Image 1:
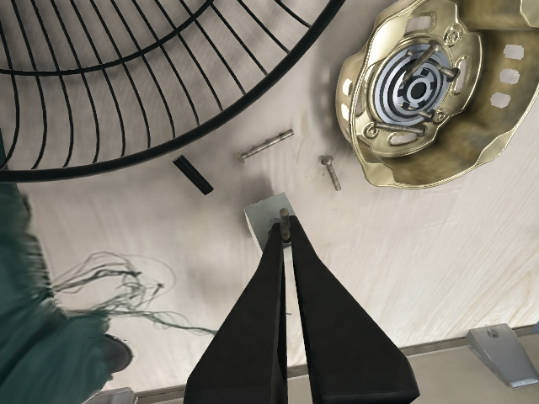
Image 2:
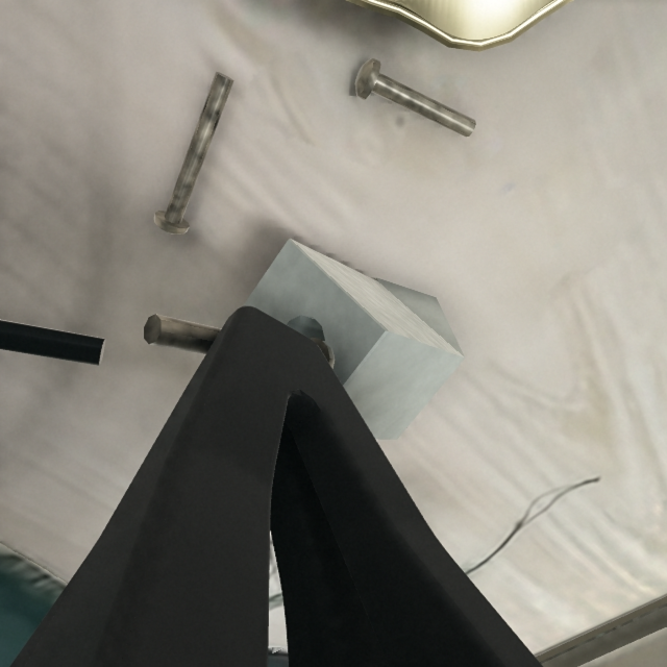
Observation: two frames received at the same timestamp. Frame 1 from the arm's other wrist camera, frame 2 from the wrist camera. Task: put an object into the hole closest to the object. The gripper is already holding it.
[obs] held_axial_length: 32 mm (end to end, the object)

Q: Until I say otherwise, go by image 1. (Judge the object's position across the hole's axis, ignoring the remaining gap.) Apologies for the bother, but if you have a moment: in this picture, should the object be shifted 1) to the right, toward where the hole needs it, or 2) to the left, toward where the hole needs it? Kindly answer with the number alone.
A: 2
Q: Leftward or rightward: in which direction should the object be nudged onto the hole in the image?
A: Leftward
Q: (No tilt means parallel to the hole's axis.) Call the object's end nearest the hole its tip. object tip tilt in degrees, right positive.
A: 3
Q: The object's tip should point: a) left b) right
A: a
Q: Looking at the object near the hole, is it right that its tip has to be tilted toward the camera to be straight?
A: No
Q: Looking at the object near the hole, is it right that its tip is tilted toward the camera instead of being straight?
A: Yes
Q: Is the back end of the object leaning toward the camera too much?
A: No
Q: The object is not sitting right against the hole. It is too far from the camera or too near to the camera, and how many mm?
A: Too near to the camera, by 6.7 mm.
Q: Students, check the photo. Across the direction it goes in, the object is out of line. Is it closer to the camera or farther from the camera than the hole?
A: Closer
